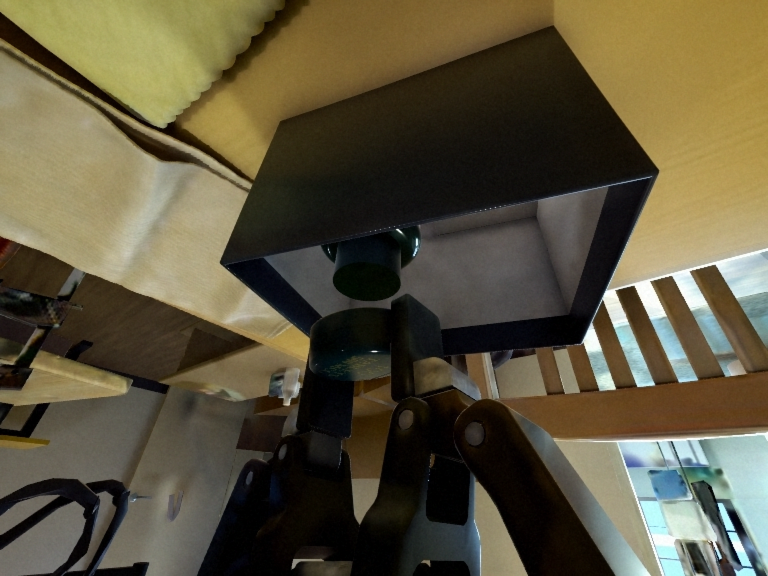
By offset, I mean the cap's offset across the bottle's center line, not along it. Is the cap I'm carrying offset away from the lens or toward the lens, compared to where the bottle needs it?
It's offset toward the lens.

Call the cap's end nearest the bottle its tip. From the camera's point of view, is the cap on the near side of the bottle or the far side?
The near side.

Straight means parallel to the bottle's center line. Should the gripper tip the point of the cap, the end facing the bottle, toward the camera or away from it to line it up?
Away from it

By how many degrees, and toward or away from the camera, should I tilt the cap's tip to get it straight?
4 degrees, away from the camera.

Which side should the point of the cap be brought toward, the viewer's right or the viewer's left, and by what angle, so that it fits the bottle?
The viewer's right, 9°
